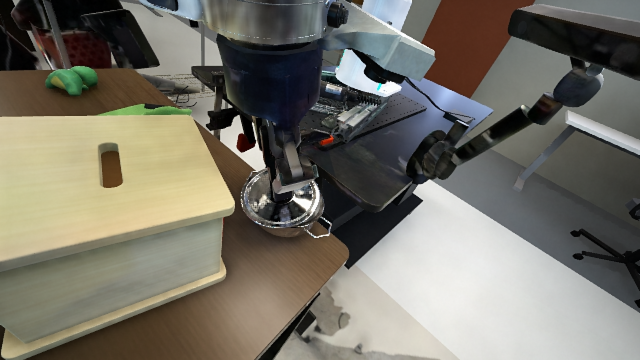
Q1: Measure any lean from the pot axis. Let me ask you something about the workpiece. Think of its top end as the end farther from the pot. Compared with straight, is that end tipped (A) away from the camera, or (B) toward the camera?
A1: B

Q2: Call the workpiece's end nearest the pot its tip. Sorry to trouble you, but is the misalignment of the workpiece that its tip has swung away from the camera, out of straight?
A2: Yes

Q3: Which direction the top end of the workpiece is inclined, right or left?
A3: It is inclined to the left.

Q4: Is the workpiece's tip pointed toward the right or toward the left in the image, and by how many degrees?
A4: Toward the right, 10.0°

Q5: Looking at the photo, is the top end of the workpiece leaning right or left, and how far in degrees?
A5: Left, 10.0°

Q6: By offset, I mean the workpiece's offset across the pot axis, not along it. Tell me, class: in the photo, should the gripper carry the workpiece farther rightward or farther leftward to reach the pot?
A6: It should carry it farther rightward.

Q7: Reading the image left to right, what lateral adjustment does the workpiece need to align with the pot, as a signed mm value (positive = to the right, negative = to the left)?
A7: +10.2 mm

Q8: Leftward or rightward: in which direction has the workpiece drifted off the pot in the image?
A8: Leftward

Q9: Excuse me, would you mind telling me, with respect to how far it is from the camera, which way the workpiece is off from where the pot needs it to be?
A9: Too near the camera

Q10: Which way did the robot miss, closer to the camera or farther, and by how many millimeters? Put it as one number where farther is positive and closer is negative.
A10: -14.3 mm

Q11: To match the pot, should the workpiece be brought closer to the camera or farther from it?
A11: Farther
